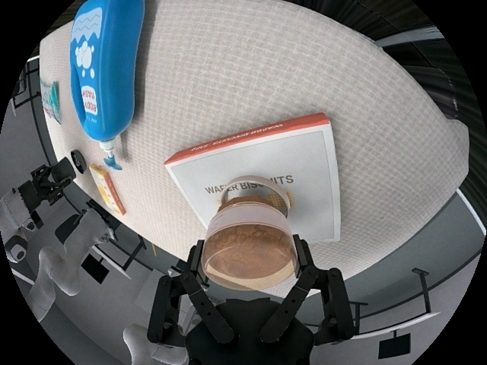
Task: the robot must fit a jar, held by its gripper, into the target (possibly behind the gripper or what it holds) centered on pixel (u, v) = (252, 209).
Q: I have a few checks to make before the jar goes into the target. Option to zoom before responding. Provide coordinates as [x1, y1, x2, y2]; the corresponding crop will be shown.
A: [180, 130, 330, 280]
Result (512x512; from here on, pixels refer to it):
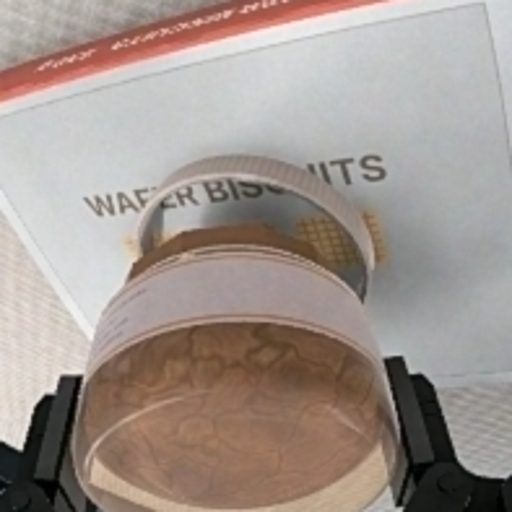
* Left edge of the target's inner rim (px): (140, 236)
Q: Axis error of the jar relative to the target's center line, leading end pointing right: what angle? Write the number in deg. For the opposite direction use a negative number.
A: -13
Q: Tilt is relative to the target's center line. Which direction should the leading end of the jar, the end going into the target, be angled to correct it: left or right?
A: right
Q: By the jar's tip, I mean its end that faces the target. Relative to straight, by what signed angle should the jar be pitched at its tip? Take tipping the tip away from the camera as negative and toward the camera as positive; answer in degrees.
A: +11°
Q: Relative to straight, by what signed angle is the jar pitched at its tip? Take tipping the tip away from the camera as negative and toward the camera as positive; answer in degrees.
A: -11°
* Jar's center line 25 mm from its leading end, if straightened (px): (211, 383)
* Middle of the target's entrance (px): (247, 273)
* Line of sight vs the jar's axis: 43°
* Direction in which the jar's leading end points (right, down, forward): [0.01, -0.48, 0.88]
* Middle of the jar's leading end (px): (232, 321)
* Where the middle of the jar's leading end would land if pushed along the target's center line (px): (246, 280)
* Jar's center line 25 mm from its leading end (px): (233, 379)
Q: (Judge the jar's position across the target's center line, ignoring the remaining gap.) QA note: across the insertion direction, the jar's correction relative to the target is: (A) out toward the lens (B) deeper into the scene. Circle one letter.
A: A
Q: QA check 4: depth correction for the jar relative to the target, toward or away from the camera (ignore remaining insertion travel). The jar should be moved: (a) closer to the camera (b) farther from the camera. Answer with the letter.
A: a
